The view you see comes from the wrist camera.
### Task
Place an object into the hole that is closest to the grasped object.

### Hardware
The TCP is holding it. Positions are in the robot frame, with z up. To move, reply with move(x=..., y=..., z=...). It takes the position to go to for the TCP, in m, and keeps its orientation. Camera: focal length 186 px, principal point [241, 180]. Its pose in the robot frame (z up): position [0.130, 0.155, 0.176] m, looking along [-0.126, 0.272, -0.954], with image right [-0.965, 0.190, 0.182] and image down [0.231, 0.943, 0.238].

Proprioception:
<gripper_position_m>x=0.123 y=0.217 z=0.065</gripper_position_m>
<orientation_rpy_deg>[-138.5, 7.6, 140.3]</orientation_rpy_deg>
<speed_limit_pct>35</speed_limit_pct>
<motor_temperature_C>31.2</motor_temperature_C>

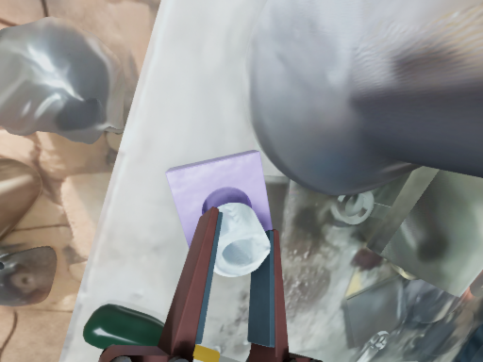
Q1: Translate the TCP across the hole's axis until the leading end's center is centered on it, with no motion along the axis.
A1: move(x=0.123, y=0.213, z=0.065)
